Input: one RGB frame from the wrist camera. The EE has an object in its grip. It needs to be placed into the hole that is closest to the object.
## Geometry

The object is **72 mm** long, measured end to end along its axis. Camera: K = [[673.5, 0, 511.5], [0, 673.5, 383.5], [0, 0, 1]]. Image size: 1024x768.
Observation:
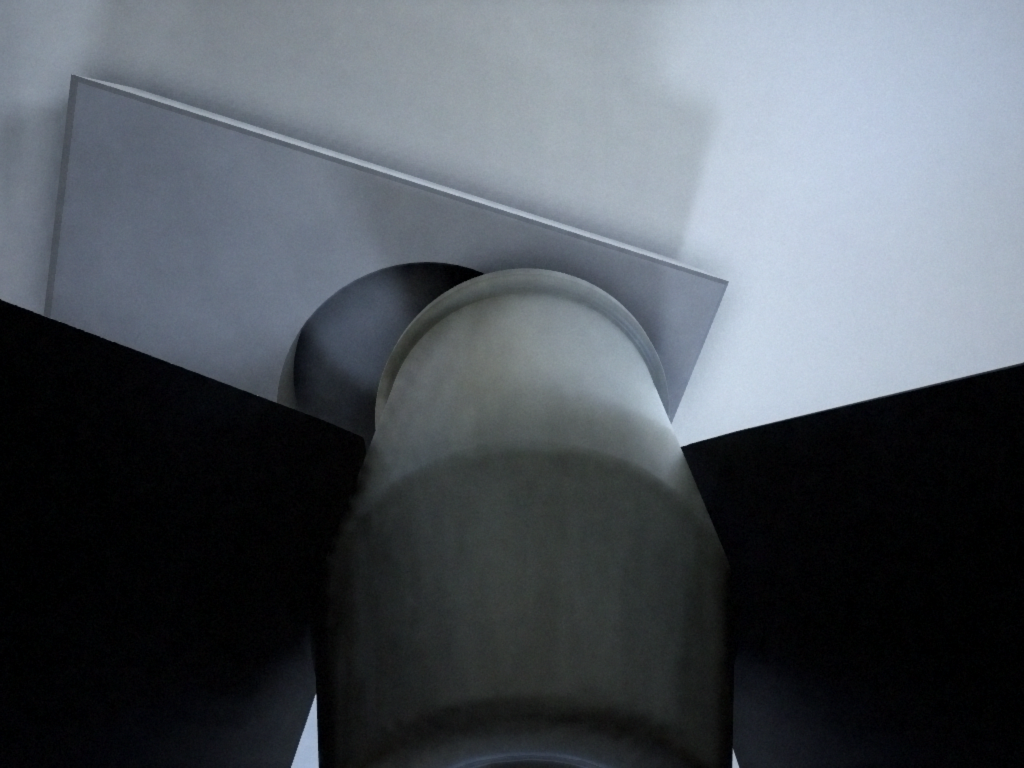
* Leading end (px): (521, 411)
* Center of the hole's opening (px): (426, 411)
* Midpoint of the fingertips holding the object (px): (511, 474)
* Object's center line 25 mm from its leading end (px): (525, 490)
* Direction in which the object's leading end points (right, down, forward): [0.00, -0.36, 0.93]
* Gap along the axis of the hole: 3.9 mm
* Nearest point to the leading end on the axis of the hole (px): (427, 420)
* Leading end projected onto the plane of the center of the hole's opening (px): (517, 403)
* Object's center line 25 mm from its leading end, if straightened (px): (554, 484)

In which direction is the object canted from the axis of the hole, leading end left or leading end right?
Right

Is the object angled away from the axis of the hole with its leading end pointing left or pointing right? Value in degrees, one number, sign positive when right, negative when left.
+9
